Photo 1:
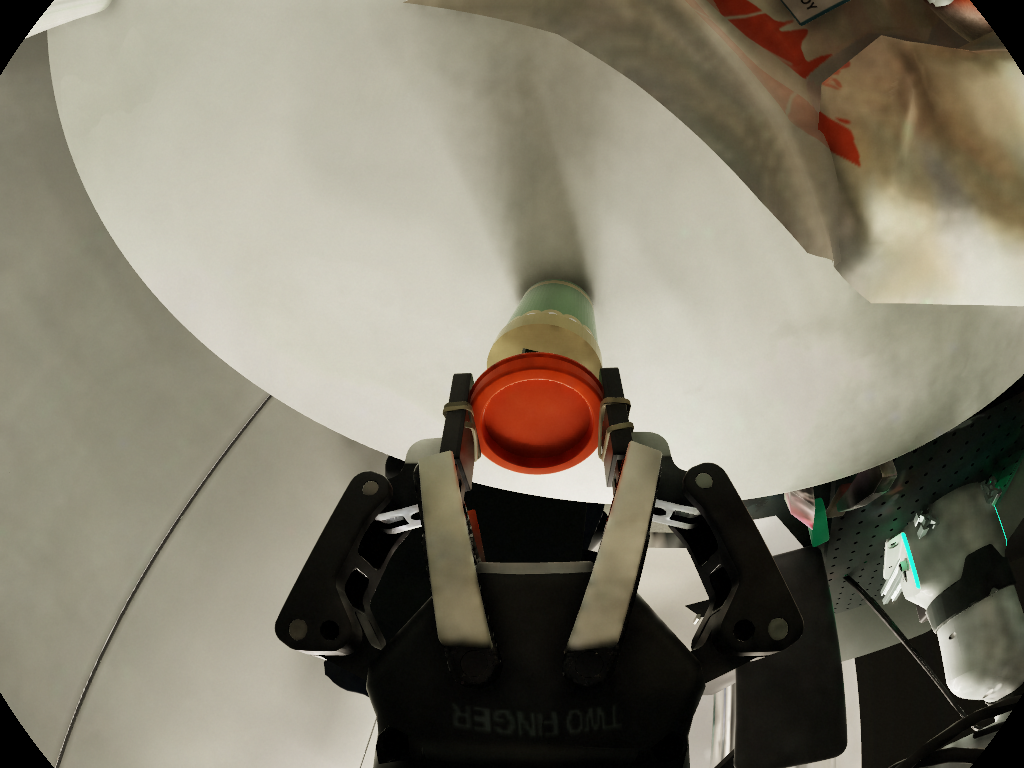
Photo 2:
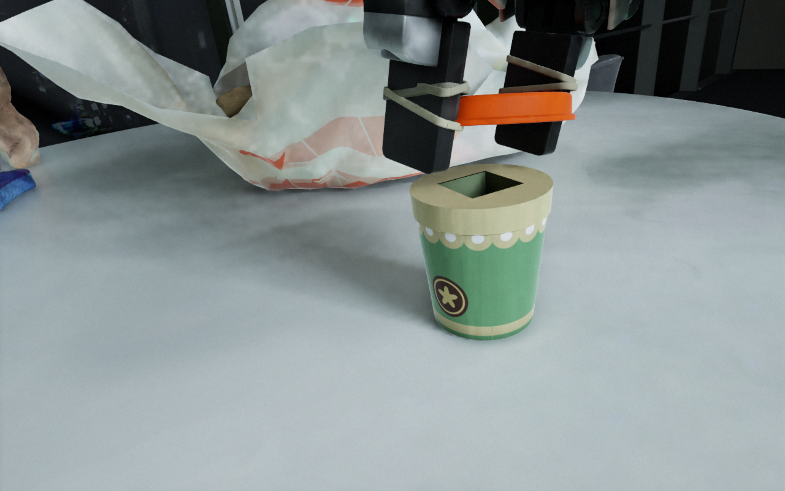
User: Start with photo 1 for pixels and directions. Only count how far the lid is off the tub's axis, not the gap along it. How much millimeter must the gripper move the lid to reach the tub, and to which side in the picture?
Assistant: 1 mm to the left
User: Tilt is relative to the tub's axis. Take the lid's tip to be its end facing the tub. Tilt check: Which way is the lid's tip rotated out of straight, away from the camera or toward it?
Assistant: The tip is rotated 7° away from the camera.
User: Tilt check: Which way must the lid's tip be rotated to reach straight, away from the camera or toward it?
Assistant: The tip must be rotated 7° toward the camera.
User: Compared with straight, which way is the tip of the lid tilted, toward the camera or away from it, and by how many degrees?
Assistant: Away from the camera, 7°
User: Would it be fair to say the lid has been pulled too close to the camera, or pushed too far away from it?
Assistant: pushed
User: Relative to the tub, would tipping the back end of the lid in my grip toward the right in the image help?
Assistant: No
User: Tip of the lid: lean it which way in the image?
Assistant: Right
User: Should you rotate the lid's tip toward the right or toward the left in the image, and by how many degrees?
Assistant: Toward the right, 8°
